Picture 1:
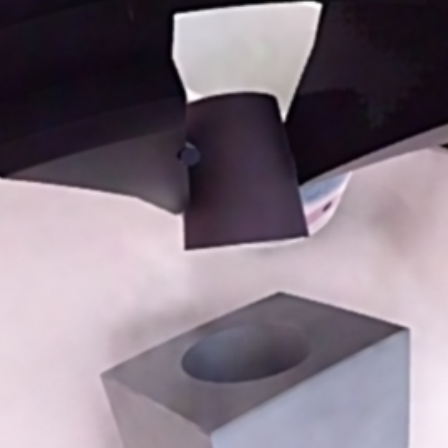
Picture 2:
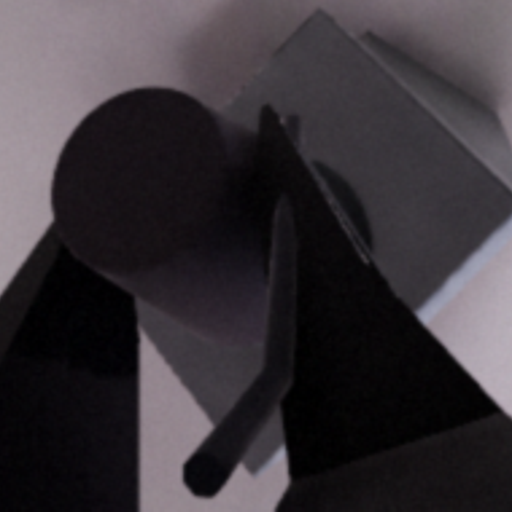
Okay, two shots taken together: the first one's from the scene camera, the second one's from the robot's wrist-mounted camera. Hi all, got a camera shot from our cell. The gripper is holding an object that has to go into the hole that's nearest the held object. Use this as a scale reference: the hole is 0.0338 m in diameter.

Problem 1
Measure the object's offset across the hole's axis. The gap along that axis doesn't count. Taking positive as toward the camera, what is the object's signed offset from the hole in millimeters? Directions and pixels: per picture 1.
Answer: -1 mm

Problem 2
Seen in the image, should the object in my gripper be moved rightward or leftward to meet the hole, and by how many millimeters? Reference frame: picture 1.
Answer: Leftward, 4 mm

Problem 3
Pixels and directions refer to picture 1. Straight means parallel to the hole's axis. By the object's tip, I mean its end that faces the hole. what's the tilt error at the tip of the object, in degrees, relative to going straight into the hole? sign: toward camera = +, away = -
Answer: +12°

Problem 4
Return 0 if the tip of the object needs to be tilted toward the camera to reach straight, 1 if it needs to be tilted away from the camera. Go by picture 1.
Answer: 1

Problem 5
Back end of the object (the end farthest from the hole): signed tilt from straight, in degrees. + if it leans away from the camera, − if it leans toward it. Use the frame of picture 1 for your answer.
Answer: 12°

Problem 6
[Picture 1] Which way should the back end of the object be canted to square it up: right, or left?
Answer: It should be canted left.

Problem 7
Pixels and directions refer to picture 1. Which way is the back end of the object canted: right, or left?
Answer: It's canted right.

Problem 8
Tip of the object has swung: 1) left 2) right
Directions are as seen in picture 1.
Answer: 1
